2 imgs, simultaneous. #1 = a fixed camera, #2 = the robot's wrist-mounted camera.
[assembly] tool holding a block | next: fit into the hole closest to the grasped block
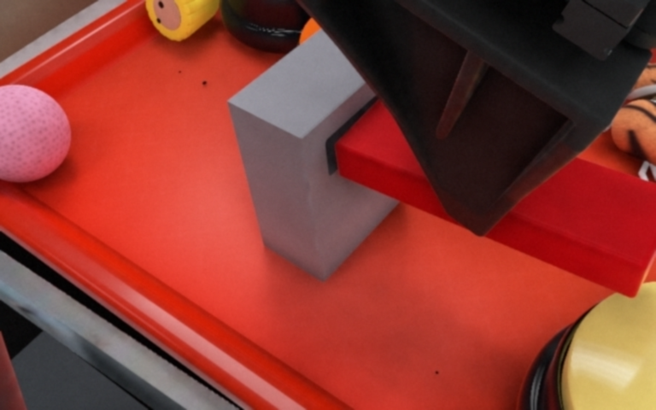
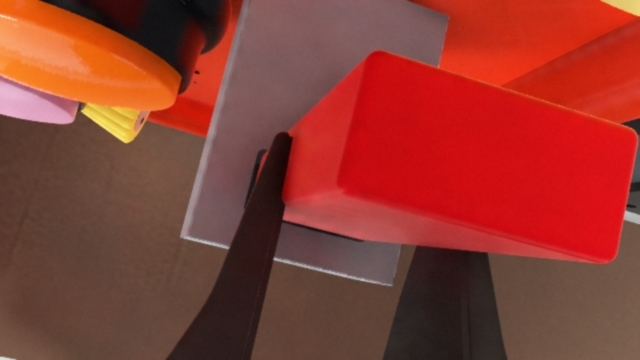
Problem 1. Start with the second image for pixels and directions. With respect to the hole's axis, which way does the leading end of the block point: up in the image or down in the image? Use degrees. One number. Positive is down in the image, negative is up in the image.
-1
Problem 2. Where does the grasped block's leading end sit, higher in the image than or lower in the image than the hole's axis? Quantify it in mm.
lower, 0.3 mm
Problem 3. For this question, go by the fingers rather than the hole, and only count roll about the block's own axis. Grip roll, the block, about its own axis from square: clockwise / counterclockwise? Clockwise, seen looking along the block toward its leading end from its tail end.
clockwise
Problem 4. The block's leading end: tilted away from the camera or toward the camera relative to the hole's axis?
away
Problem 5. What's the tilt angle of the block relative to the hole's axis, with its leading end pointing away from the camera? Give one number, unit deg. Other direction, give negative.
4
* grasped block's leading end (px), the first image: [361, 133]
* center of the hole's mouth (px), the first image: [357, 131]
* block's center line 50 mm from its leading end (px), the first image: [509, 189]
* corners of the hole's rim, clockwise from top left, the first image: [324, 141], [384, 86], [385, 123], [329, 177]
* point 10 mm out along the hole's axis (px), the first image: [382, 144]
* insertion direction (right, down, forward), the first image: [-0.77, -0.43, 0.47]
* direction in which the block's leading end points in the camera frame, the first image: [-0.80, -0.36, 0.47]
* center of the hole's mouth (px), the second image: [312, 196]
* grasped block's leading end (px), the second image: [314, 197]
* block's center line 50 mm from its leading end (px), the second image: [376, 184]
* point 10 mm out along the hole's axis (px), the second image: [324, 193]
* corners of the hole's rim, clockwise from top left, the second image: [259, 147], [378, 181], [364, 243], [242, 212]
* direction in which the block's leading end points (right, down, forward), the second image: [-0.20, 0.07, 0.98]
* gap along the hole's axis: 1.8 mm
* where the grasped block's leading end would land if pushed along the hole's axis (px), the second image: [312, 197]
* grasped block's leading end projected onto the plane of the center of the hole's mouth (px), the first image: [356, 131]
